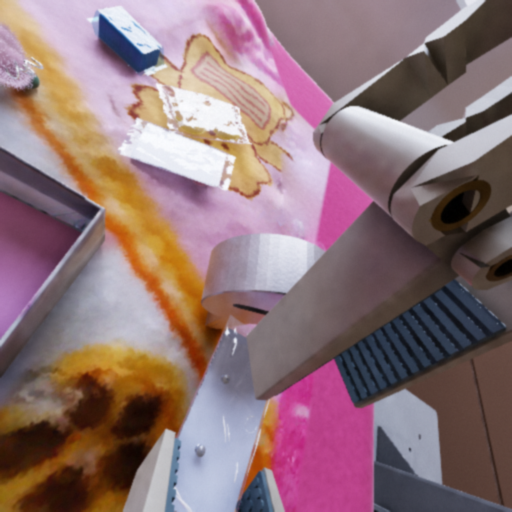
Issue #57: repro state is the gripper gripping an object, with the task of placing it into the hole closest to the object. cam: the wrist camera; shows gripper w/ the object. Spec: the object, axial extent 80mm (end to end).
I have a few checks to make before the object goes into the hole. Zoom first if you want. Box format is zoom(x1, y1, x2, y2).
zoom(110, 242, 380, 512)
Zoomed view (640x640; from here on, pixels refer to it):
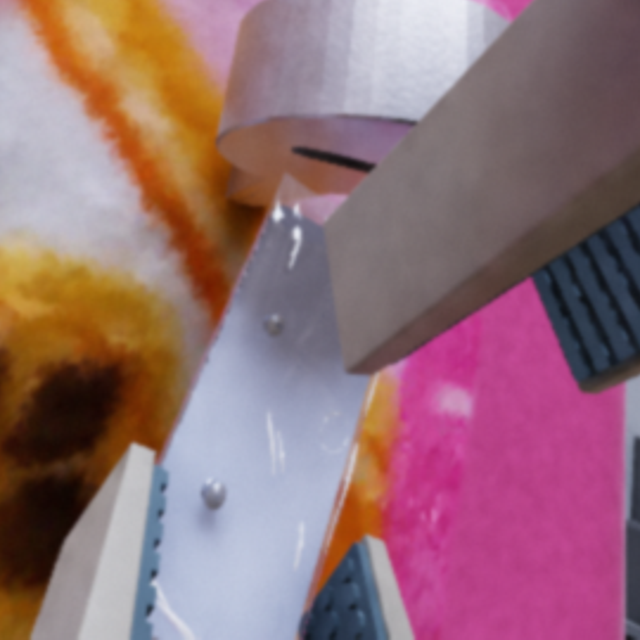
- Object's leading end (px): (350, 211)
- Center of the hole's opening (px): (369, 168)
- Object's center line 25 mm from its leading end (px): (309, 324)
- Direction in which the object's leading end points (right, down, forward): [0.34, -0.77, 0.54]
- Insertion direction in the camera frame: [0.09, -0.89, 0.45]
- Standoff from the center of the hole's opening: 7.8 mm
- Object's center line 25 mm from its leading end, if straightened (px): (340, 333)

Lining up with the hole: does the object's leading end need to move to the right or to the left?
Right

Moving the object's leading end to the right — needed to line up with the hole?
Yes

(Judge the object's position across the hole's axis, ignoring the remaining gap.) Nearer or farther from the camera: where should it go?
nearer

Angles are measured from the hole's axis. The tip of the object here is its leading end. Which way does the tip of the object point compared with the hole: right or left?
Right

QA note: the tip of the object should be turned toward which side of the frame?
Left

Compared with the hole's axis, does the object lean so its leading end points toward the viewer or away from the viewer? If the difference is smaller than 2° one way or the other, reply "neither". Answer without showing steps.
Away

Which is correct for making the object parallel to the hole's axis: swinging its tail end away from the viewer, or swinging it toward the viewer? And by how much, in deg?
8.2° away
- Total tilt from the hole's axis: 16.9°
